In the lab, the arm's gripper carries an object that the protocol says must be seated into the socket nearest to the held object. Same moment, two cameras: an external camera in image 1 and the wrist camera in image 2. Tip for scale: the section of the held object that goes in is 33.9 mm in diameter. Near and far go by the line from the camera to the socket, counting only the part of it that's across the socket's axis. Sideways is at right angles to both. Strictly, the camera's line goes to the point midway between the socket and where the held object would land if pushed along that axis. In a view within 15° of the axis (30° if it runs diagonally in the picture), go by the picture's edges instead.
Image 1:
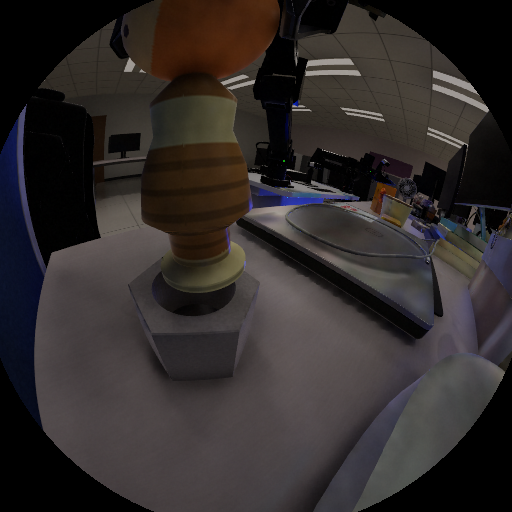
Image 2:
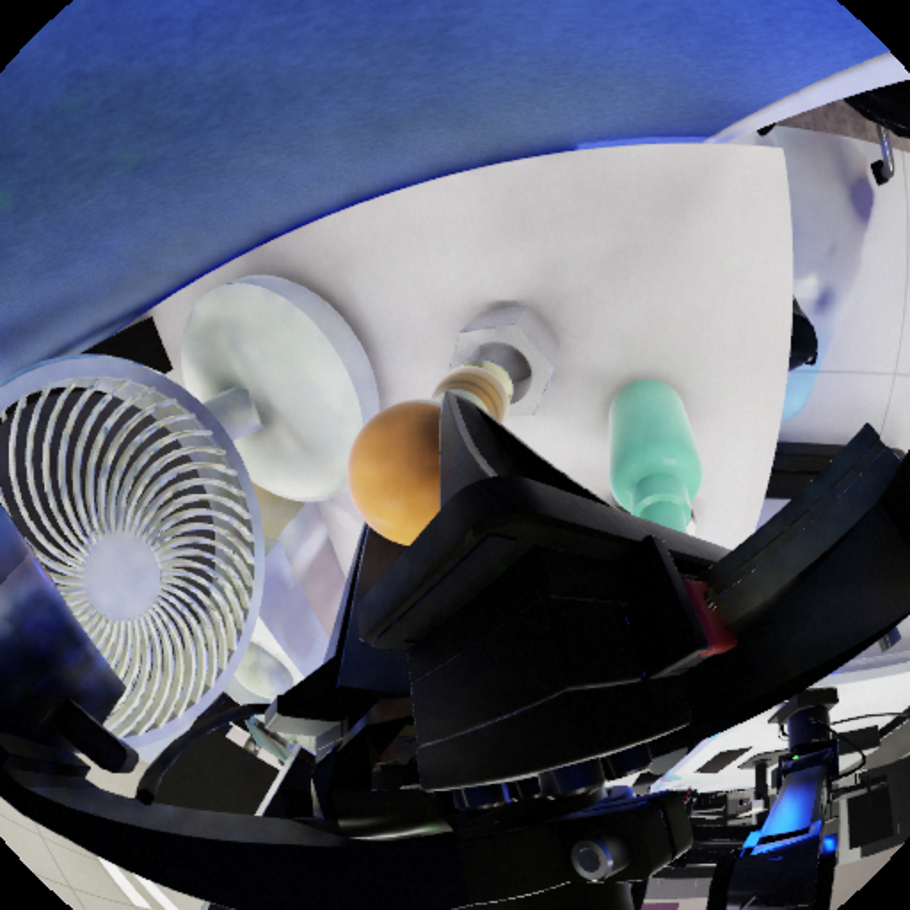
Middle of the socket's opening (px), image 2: (497, 374)
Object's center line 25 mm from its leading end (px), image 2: (468, 406)
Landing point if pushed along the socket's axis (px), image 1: (203, 289)
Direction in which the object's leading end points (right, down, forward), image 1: [-0.03, 0.84, 0.54]

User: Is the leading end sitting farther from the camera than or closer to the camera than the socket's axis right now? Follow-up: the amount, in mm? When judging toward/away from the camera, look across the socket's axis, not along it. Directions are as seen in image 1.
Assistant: 3.9 mm closer

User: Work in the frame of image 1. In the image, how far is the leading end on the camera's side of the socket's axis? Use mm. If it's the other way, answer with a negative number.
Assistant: 3.9
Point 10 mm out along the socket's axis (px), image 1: (192, 263)
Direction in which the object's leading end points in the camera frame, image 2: [0.29, -0.45, 0.85]
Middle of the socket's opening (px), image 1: (193, 283)

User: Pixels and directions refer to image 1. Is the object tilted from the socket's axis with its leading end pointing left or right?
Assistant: Right

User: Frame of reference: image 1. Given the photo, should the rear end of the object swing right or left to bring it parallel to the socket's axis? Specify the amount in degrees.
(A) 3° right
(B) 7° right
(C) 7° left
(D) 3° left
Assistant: B
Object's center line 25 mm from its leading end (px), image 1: (195, 193)
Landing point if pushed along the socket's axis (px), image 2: (488, 378)
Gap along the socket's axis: 12.3 mm
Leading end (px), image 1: (203, 263)
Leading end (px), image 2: (482, 388)
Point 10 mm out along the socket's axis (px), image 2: (493, 382)
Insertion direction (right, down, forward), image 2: [0.31, -0.55, 0.77]
